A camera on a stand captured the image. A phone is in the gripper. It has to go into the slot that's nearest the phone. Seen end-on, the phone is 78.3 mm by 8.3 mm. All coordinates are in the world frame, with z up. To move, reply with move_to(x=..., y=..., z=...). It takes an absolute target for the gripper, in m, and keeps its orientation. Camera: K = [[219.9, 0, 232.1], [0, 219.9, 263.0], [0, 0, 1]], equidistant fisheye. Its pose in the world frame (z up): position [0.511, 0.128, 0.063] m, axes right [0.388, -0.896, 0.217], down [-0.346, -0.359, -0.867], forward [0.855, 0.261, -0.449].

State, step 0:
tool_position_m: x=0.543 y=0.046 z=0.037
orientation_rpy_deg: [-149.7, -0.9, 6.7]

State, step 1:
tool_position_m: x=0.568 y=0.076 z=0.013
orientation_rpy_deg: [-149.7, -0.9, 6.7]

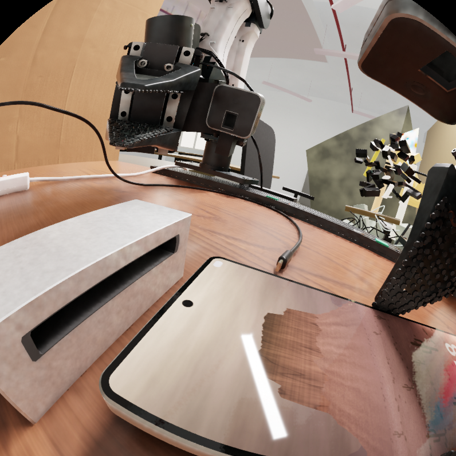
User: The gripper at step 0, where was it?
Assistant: x=0.543 y=0.046 z=0.037
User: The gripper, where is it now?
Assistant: x=0.568 y=0.076 z=0.013
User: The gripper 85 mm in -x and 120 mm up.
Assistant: move_to(x=0.483, y=0.076, z=0.133)
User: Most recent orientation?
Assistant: [-149.7, -0.9, 6.7]
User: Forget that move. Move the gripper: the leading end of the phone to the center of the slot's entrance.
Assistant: move_to(x=0.565, y=0.096, z=0.015)
